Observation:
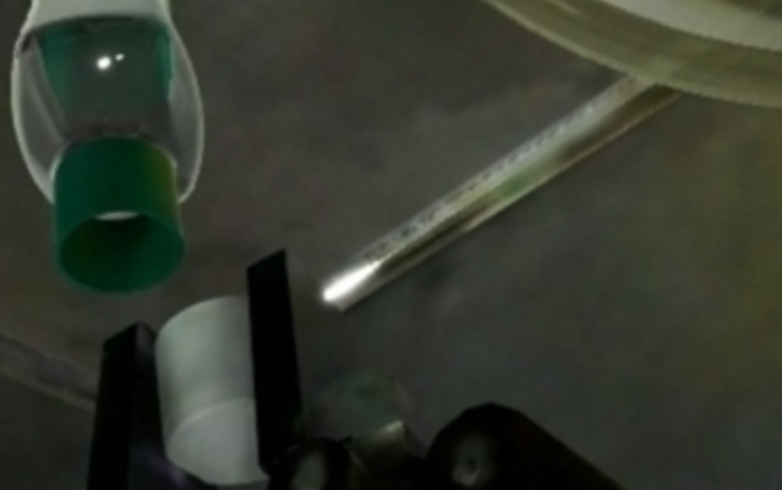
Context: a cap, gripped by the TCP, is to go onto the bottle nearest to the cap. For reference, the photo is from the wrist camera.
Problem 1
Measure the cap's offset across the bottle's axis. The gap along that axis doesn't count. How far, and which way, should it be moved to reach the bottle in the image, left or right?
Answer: 15 mm left
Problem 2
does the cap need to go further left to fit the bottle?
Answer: yes
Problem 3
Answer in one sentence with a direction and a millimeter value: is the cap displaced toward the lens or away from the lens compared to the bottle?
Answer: It is displaced 11 mm away from the lens.
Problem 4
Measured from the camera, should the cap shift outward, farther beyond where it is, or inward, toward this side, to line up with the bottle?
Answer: Inward
